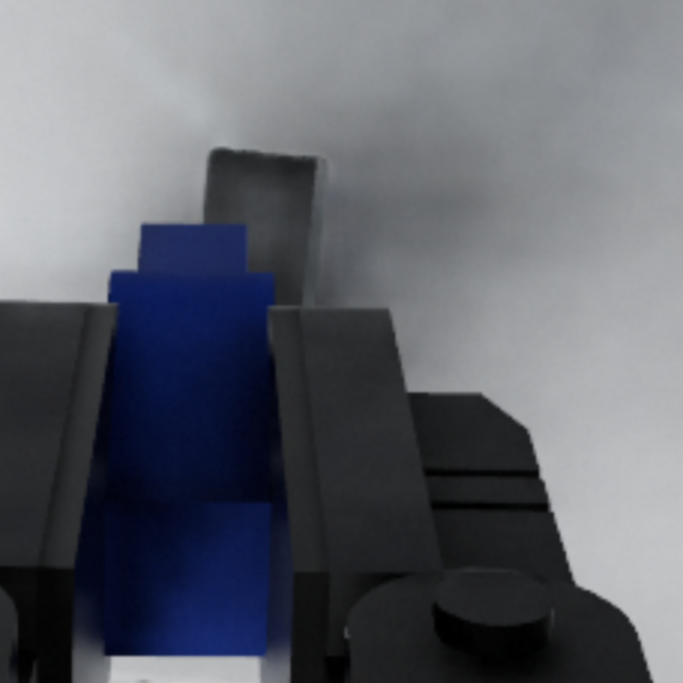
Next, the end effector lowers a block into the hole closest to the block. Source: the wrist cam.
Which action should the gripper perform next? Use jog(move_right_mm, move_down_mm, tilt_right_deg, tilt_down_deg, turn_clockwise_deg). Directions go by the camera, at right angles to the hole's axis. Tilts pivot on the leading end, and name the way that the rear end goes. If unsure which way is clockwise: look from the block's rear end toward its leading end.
jog(3.9, -2.4, 1, -15, 5)
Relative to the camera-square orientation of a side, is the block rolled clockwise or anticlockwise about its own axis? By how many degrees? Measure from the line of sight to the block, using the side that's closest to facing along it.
1° anticlockwise
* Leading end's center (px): (193, 356)
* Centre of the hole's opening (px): (254, 306)
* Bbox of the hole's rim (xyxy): [179, 147, 329, 462]
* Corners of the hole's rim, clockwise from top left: (209, 147), (329, 159), (298, 462), (179, 452)
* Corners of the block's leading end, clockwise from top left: (140, 223), (247, 224), (243, 485), (140, 484)
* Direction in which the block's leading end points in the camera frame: [-0.01, -0.36, 0.93]
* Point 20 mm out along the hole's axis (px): (265, 374)
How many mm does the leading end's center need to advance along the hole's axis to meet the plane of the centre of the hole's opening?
Hard to tell from nearly end-on: about 0 to 18 mm. A side view would help.
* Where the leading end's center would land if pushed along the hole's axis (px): (192, 344)
